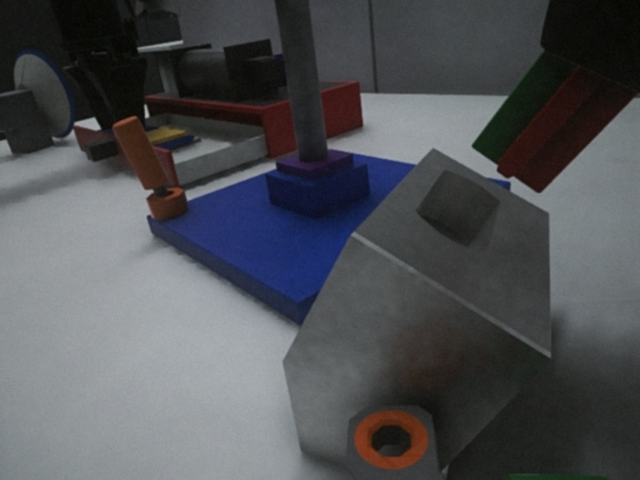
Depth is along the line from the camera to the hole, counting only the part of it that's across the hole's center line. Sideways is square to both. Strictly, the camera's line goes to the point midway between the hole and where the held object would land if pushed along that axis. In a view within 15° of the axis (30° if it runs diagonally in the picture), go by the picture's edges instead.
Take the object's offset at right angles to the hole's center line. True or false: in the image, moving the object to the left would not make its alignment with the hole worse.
True

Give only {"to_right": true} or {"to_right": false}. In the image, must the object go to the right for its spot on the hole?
{"to_right": false}

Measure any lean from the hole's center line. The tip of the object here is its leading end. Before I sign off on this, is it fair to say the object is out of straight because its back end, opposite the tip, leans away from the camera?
No

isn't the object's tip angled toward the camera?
no

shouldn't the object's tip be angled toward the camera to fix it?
yes

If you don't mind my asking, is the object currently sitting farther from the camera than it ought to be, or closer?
farther

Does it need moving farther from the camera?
No.

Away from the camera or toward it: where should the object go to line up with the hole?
Toward it

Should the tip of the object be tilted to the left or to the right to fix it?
The tip should be tilted to the right.

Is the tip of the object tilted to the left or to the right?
The tip is tilted to the left.

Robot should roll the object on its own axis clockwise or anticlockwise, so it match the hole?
anticlockwise

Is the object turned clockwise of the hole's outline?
Yes.

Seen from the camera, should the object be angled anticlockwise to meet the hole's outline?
Yes
